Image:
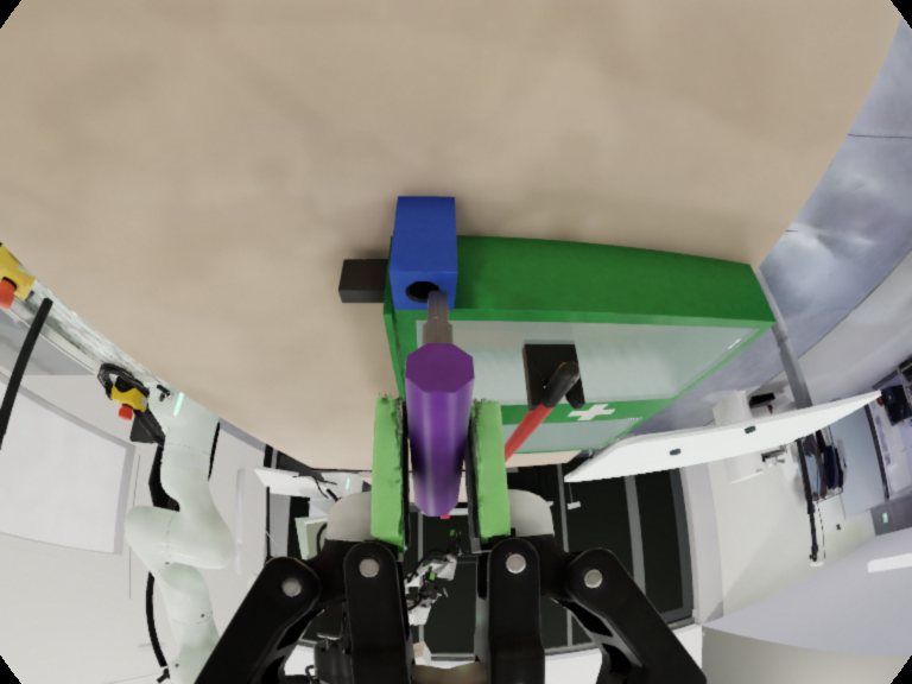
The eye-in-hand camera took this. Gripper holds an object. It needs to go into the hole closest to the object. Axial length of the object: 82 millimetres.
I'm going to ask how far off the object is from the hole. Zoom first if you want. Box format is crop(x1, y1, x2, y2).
crop(380, 250, 500, 370)
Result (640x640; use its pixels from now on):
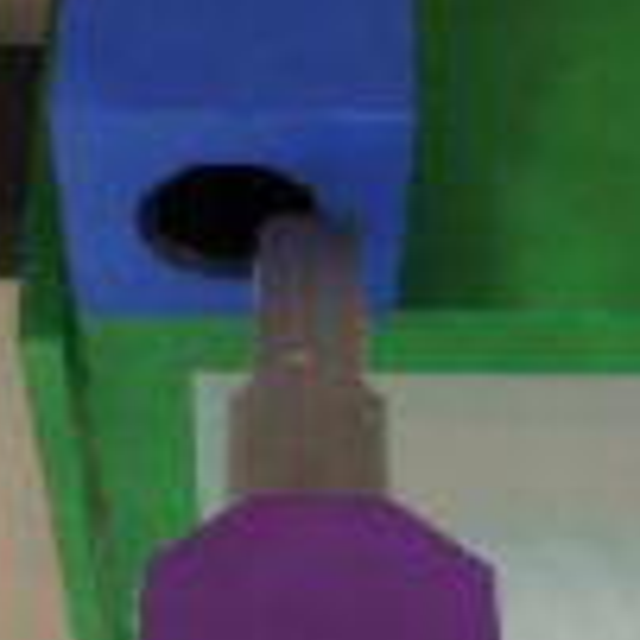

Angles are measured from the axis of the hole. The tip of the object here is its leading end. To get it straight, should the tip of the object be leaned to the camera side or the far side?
Lean it 19° to the camera side.

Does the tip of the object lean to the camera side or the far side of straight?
It leans to the far side, by 19°.

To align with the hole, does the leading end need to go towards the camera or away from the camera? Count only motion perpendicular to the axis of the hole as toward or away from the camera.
away

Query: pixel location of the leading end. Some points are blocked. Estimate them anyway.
[309, 244]

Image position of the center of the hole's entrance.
[232, 223]

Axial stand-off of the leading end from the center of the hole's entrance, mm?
4.2 mm

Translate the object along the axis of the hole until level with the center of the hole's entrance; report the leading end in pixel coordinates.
[309, 202]

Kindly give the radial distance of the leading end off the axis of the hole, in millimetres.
6.9
